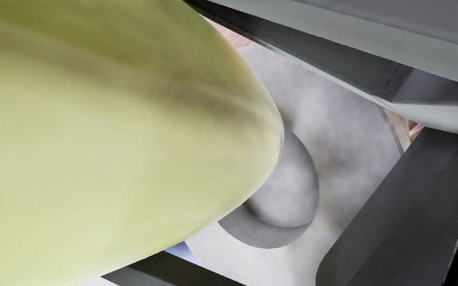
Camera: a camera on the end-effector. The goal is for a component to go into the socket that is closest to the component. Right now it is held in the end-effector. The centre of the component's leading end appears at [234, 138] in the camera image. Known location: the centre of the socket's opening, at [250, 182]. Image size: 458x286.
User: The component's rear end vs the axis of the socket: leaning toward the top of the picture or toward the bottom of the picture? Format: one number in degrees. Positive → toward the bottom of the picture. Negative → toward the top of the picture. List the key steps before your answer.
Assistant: Leading end at [234, 138]
50 mm back along its center line: [128, 124]
If it were straight, that would be at [126, 158]
The difference has a component of 29.9 px toward the top of the picture
At about 3.87 px/mm, that's 29.9 / 3.87 = 7.7 mm
Its rear end leans asin(7.7 / 50) = 9° that way, so its leading end points toward the bottom of the picture
=> -9
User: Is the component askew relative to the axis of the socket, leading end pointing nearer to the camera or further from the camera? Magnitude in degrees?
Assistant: further, 4°
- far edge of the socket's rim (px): [202, 194]
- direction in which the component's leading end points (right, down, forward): [0.55, 0.06, 0.83]
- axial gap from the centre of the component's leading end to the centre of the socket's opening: 7.5 mm
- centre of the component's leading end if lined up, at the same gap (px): [241, 186]
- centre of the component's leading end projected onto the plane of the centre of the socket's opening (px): [244, 136]
